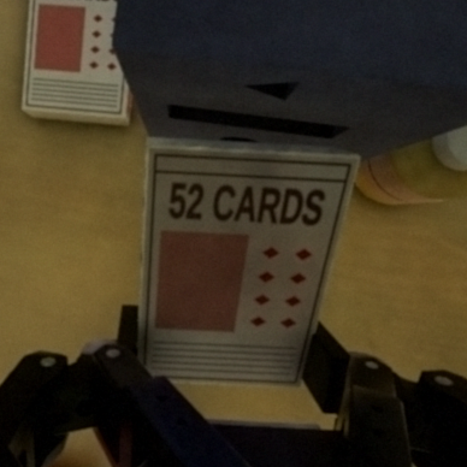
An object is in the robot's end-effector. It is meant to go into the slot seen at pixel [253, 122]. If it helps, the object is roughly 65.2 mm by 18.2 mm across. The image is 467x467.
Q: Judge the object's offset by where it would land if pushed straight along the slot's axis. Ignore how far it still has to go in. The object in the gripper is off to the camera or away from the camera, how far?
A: To the camera, 28 mm.
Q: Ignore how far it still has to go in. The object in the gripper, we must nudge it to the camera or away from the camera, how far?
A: Away from the camera, 28 mm.
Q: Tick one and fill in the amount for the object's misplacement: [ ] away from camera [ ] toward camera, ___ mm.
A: Toward camera, 28 mm
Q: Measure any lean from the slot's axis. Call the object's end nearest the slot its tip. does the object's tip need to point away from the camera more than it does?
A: yes
